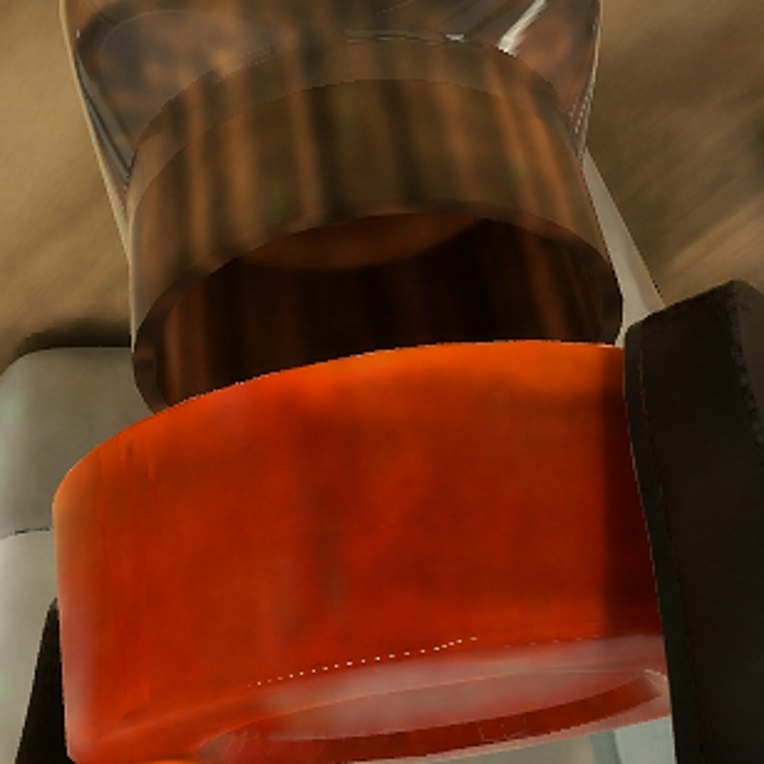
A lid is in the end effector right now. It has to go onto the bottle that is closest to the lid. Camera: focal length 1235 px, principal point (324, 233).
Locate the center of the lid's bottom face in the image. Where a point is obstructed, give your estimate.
(396, 482)

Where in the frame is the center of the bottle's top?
(379, 355)

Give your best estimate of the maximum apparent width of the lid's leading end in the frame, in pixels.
689

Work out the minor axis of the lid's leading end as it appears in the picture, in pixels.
218

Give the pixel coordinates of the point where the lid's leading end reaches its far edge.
(409, 565)

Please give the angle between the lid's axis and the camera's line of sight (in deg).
72.2

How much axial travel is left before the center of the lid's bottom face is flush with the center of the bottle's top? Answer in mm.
13 mm

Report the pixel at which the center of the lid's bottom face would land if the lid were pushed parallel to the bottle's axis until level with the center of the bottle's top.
(370, 318)

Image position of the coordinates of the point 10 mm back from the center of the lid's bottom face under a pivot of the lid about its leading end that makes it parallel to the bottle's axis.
(419, 629)

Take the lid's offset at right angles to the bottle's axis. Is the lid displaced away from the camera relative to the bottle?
No

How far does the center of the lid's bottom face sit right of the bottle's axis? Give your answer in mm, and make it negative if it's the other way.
0

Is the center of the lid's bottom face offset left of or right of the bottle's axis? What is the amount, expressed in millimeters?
0 mm

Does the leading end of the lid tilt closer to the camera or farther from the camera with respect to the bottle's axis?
Closer

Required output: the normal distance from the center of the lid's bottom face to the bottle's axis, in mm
5
